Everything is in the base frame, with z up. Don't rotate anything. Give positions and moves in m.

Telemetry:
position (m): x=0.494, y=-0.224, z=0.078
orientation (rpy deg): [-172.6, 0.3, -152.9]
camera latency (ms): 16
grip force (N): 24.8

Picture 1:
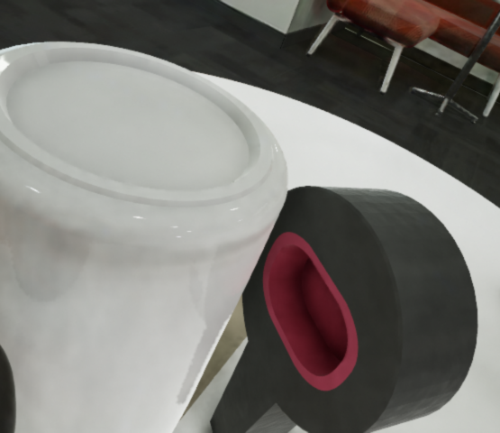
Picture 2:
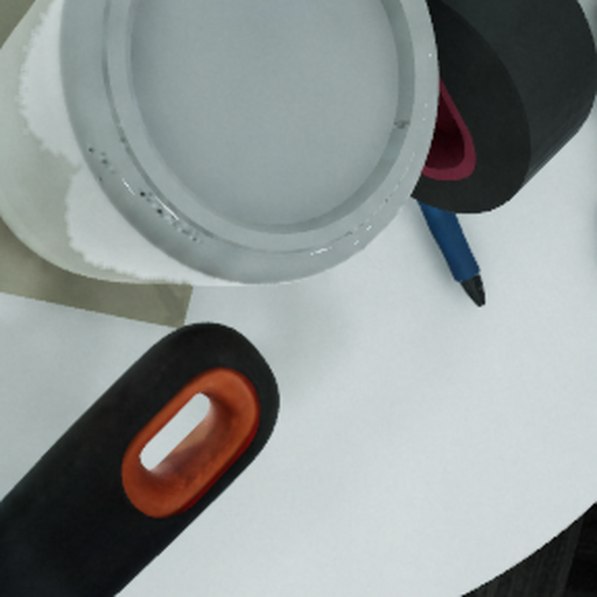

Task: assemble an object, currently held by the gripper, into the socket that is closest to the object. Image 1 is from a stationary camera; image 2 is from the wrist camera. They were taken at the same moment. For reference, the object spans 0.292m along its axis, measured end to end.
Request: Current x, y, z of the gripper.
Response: x=0.494, y=-0.224, z=0.078
